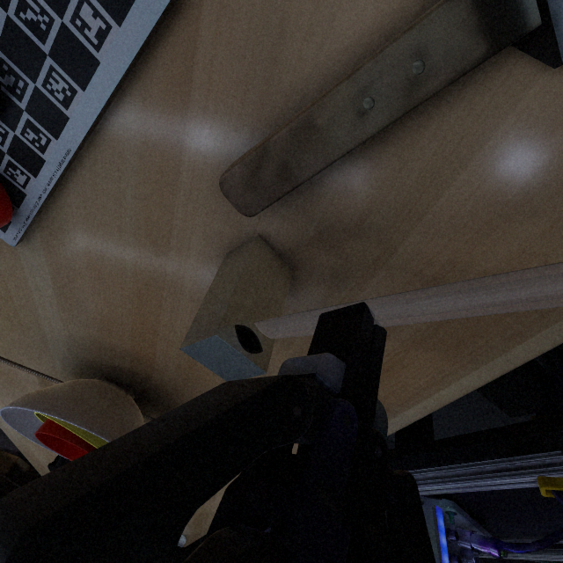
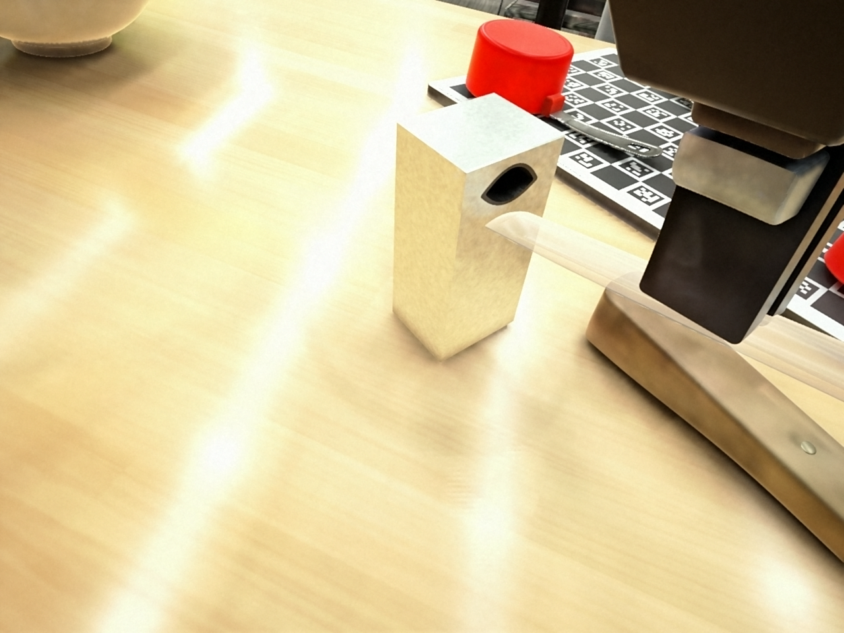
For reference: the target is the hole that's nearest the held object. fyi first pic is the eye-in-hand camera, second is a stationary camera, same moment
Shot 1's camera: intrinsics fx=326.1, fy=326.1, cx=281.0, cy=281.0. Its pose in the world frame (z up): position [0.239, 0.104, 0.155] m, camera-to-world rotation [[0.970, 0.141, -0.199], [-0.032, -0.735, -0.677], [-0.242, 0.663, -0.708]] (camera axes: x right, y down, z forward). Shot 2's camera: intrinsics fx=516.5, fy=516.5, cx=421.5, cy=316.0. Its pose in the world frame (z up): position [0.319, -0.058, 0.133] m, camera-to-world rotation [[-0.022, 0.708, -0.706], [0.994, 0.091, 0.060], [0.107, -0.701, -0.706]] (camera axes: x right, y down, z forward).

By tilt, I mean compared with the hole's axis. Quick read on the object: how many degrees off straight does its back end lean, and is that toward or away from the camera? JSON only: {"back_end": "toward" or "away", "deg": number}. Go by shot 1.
{"back_end": "toward", "deg": 10}

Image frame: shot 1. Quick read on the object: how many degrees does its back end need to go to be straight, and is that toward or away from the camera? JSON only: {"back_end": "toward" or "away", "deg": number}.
{"back_end": "away", "deg": 10}

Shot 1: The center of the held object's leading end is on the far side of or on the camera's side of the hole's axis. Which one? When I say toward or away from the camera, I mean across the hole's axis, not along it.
Far side

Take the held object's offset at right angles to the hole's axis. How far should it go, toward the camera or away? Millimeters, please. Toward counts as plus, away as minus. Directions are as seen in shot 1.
+8.5 mm

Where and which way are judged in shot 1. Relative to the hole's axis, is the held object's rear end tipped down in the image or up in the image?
Down

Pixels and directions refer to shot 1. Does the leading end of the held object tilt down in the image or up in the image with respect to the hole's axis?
Up
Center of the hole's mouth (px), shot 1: [248, 339]
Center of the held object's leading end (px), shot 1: [262, 330]
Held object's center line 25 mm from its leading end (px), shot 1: [295, 325]
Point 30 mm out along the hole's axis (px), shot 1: [294, 324]
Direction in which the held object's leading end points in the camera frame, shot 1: [-0.67, 0.20, 0.72]
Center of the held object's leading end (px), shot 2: [502, 218]
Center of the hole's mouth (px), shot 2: [510, 184]
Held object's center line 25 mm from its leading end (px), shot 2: [576, 251]
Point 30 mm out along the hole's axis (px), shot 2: [595, 244]
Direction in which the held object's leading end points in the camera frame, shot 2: [-0.62, -0.44, 0.65]
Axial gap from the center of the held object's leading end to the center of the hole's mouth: 3.2 mm
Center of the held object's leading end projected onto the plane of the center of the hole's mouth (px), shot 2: [494, 212]
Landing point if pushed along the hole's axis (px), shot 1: [258, 332]

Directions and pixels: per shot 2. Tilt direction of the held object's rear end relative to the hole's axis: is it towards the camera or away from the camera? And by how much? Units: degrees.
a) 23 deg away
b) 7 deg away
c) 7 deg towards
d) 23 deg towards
c

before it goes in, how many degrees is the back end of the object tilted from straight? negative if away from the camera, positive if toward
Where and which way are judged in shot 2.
+7°
